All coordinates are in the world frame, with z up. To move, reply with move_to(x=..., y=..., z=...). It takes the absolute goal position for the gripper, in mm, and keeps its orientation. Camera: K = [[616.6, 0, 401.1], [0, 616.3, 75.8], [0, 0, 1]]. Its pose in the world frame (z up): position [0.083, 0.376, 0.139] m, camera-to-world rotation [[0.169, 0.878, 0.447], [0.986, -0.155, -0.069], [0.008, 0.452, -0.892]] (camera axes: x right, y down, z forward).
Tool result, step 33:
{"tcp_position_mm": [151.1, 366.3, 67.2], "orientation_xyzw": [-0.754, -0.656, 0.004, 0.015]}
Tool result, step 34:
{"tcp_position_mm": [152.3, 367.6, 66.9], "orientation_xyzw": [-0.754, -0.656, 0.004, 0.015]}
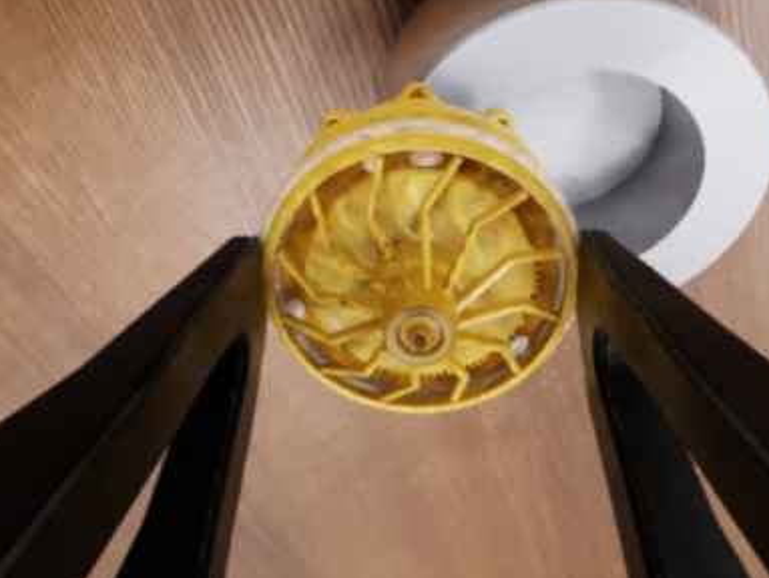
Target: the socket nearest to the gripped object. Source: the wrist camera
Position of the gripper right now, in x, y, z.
[152.3, 367.6, 66.9]
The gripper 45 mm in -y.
move_to(x=152.3, y=322.6, z=66.9)
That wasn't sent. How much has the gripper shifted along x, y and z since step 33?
[1.2, 1.3, -0.3]
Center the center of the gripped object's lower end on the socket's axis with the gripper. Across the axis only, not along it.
move_to(x=159.6, y=400.2, z=66.9)
